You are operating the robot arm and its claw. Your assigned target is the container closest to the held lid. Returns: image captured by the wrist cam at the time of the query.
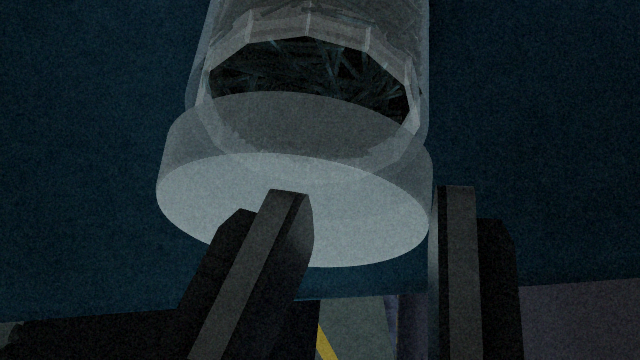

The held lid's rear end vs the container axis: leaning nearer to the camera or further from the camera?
Further

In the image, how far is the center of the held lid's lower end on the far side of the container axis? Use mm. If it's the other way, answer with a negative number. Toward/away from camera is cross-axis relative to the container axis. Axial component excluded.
+1.9

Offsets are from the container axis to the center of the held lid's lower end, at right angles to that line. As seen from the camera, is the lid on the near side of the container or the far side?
far
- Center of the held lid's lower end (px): (299, 165)
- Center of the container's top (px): (306, 116)
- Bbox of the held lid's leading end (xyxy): [166, 91, 432, 219]
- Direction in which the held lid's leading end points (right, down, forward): [0.10, -0.89, 0.45]
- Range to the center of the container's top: 15.7 cm
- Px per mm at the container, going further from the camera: 3.2
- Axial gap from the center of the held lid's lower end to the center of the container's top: 11.8 mm
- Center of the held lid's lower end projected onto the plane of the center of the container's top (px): (305, 122)
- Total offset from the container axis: 1.9 mm
